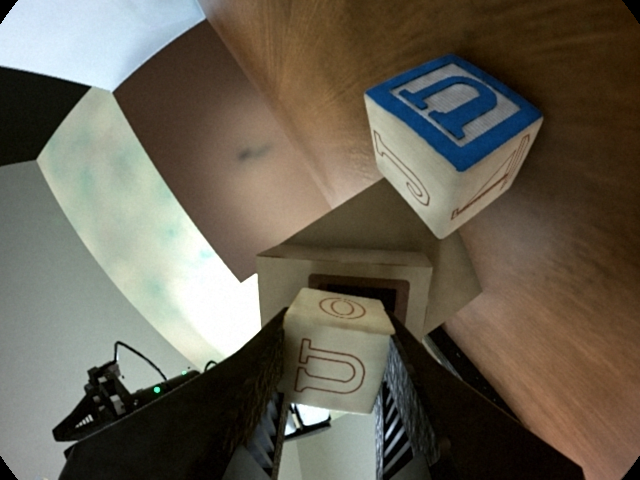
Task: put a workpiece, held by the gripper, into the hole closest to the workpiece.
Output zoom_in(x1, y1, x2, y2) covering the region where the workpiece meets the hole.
zoom_in(240, 230, 460, 450)
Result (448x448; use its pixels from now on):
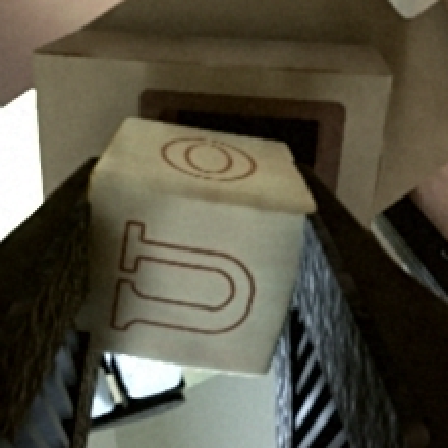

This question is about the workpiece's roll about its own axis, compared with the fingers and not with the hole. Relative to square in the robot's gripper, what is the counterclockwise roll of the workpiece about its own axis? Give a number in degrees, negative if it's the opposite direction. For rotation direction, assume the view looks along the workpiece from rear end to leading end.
-7

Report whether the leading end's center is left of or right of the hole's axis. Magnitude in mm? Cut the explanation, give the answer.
6.8 mm left

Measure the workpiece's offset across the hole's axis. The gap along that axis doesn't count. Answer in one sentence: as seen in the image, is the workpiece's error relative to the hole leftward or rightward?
Its error is leftward.

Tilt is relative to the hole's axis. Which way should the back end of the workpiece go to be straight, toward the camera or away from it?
Away from the camera, by 8°.

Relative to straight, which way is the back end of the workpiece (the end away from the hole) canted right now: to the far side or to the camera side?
Camera side

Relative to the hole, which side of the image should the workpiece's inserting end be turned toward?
Right

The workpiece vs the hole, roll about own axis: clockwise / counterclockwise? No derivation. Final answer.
Clockwise

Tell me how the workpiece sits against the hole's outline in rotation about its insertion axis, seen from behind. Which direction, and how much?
Clockwise, 8 degrees

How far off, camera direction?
2.0 mm too far from the camera.
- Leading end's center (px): (193, 204)
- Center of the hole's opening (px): (235, 190)
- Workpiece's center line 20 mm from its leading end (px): (189, 254)
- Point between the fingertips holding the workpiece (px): (197, 188)
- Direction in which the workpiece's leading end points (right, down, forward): [0.09, -0.06, 0.99]
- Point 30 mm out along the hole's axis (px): (210, 279)
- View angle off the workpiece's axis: 23°
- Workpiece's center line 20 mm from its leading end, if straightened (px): (167, 263)
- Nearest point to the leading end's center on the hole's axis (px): (231, 207)
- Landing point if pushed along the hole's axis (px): (200, 187)
